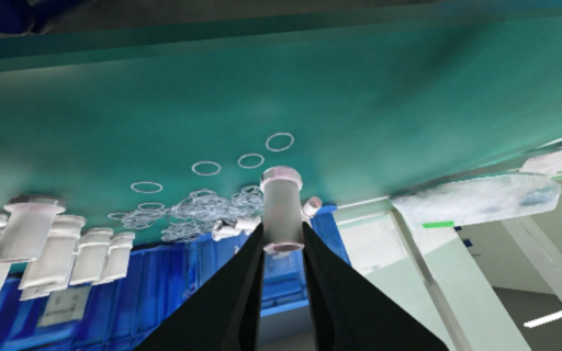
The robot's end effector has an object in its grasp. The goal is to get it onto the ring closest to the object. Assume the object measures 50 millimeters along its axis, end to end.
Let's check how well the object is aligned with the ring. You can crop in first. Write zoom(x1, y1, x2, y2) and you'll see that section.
zoom(170, 100, 360, 290)
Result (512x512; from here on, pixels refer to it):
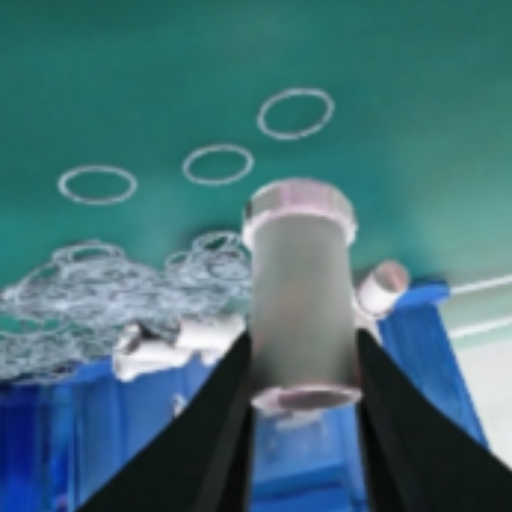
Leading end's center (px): (297, 205)
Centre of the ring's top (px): (295, 116)
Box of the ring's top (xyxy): [257, 89, 333, 139]
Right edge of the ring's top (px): (333, 106)
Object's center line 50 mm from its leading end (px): (306, 399)
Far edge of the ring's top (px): (300, 137)
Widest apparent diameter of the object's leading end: 97 px
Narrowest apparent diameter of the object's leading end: 54 px
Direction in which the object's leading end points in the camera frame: [-0.04, -0.83, 0.56]
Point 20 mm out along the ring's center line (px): (310, 171)
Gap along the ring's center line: 31.3 mm
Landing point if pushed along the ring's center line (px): (276, 115)

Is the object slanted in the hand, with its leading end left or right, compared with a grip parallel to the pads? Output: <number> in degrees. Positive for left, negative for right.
1

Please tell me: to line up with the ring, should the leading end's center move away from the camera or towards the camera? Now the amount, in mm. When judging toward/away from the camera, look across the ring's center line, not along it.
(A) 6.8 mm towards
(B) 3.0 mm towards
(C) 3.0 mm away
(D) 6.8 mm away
C

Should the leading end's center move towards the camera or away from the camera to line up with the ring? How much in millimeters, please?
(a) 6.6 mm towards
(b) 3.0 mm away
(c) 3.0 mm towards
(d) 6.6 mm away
b

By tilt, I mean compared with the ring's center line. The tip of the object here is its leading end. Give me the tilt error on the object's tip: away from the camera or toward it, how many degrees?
Away from the camera, 10°
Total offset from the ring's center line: 6.6 mm
